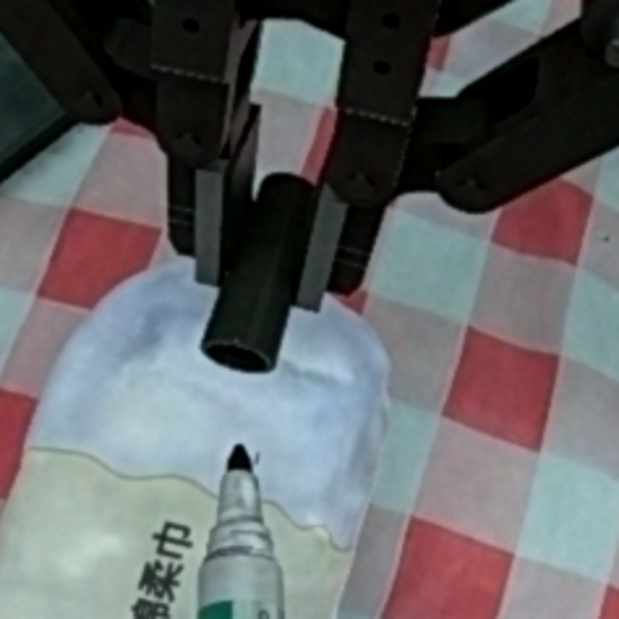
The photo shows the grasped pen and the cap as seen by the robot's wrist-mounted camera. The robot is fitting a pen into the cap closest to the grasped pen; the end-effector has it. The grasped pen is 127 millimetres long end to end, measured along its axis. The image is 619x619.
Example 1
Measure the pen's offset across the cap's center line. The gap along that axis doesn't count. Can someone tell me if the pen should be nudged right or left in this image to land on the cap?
It should be nudged left.

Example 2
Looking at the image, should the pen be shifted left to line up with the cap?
Yes

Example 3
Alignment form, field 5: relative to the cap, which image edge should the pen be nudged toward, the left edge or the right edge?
Left edge

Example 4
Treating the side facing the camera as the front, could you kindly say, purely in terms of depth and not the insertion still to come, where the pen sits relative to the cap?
In front of it

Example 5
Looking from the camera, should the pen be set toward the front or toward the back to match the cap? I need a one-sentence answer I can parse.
It should be set toward the back.

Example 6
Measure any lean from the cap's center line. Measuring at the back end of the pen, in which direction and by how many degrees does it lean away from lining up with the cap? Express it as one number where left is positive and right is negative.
-14°

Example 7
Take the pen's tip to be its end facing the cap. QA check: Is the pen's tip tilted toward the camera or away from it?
The tip is tilted 16° away from the camera.

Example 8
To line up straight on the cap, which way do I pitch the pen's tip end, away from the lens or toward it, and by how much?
Toward the lens, 16°

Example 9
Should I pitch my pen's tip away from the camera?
No.
